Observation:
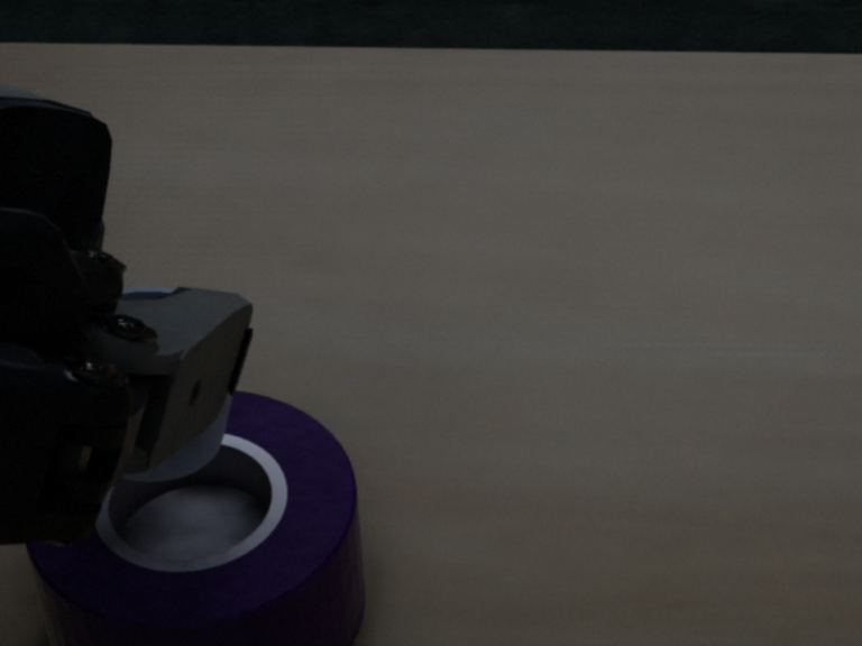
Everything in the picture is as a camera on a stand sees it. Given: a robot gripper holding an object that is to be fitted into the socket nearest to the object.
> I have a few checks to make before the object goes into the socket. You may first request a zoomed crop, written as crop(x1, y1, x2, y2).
crop(0, 236, 410, 646)
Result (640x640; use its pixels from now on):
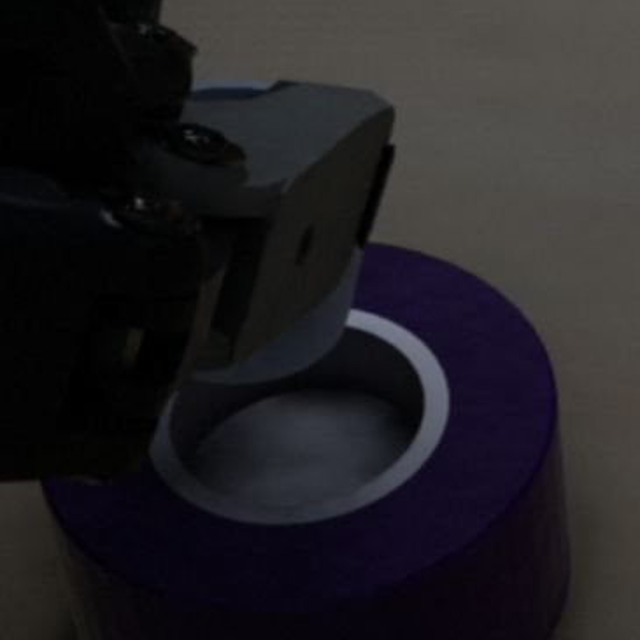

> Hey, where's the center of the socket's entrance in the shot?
(297, 411)

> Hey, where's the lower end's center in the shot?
(231, 323)

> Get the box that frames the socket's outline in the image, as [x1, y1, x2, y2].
[169, 322, 424, 505]

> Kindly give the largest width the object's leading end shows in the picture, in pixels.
229

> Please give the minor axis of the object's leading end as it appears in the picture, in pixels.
126

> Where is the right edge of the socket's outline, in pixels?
(423, 388)

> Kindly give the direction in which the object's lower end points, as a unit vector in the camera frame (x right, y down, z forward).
[-0.10, 0.86, 0.50]

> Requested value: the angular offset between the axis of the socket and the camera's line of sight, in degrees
45.2

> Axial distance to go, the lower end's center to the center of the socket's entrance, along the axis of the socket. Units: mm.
11.3 mm

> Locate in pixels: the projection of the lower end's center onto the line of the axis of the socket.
(285, 338)

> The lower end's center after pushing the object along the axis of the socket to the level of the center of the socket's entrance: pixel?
(244, 396)

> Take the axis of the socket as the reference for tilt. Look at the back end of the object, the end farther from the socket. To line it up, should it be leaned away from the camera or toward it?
Toward it

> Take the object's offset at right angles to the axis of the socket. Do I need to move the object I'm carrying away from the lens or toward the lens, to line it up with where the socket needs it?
I need to move it toward the lens.

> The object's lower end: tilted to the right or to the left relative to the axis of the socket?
left
